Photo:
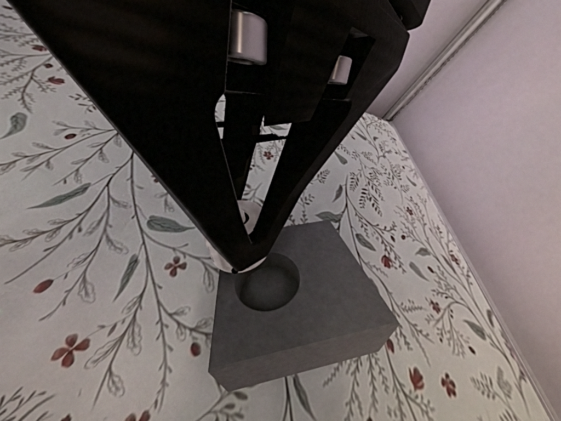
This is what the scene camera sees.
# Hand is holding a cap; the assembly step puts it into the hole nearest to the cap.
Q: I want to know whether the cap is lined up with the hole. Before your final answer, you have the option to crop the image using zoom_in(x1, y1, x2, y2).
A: zoom_in(150, 180, 320, 350)
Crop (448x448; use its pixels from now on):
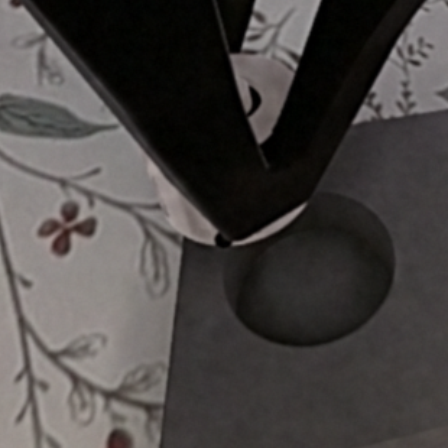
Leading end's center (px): [240, 177]
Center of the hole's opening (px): [309, 257]
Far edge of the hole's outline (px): [292, 194]
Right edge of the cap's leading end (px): [314, 159]
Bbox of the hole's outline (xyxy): [222, 191, 395, 346]
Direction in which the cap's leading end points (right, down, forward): [0.03, 0.78, 0.62]
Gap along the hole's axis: 6.1 mm
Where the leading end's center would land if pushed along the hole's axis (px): [245, 199]
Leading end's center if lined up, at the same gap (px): [306, 235]

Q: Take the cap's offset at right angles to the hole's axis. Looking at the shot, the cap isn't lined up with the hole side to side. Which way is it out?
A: Left

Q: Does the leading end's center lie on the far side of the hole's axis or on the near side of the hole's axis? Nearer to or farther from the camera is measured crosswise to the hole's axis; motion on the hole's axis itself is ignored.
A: Far side

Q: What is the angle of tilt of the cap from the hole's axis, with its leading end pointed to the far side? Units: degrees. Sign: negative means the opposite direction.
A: 3
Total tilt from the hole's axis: 3 degrees
